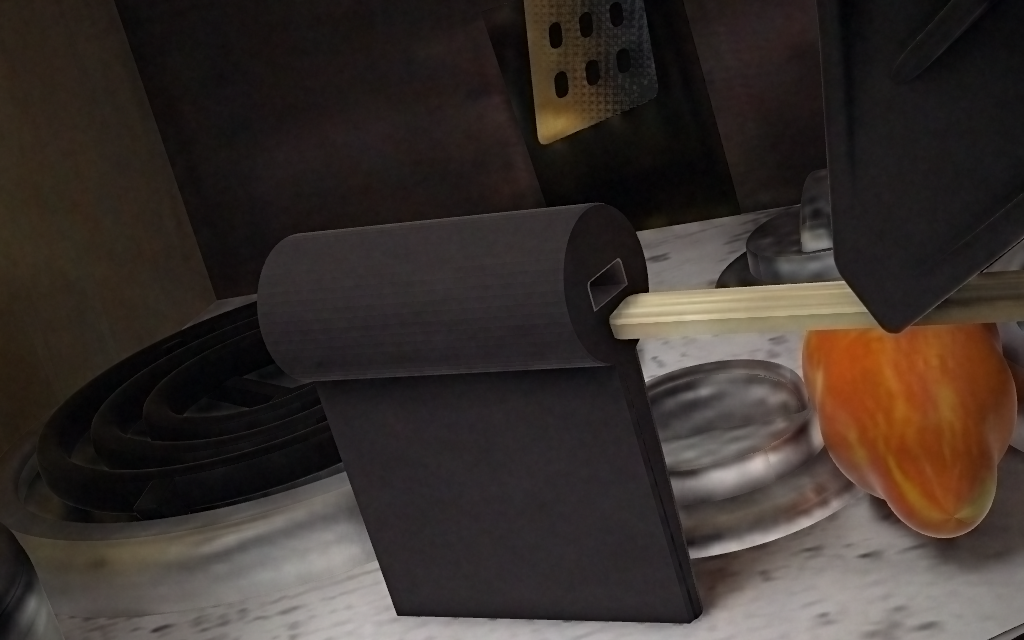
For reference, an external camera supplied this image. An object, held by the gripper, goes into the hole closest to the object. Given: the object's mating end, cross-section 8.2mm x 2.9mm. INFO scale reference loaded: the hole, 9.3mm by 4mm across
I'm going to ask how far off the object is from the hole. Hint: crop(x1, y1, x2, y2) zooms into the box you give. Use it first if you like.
crop(550, 210, 790, 450)
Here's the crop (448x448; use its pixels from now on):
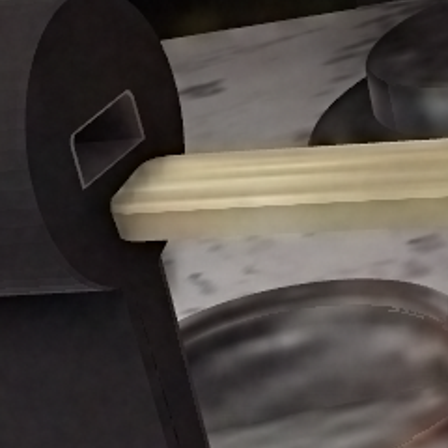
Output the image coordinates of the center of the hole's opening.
x=107, y=137
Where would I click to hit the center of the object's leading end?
x=132, y=197
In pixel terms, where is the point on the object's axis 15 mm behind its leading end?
x=303, y=188
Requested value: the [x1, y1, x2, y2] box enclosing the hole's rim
[71, 90, 142, 186]
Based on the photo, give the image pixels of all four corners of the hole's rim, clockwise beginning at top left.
x=71, y=137, x=129, y=90, x=142, y=138, x=85, y=186
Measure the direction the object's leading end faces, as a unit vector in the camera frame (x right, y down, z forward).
[-0.81, 0.05, 0.58]
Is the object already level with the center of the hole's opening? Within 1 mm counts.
Yes
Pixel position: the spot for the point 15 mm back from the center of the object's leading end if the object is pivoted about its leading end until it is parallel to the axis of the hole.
x=305, y=186
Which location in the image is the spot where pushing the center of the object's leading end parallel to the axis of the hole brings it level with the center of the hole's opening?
x=124, y=198
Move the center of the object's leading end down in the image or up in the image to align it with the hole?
Up
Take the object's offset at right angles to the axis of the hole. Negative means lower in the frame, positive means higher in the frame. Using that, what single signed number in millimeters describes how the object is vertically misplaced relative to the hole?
-4.7 mm
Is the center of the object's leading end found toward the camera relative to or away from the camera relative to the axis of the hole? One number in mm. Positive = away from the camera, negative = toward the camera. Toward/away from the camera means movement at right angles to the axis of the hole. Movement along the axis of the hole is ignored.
1.8
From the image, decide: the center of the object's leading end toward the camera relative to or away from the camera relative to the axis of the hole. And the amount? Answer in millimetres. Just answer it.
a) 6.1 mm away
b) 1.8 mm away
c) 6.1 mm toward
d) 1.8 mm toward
b
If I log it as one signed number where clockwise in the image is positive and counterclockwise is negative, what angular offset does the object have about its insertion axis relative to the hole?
-8°
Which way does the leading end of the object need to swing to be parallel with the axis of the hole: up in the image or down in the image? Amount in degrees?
Down, 1°
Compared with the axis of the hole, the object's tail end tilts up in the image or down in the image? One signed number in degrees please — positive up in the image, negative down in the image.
-1
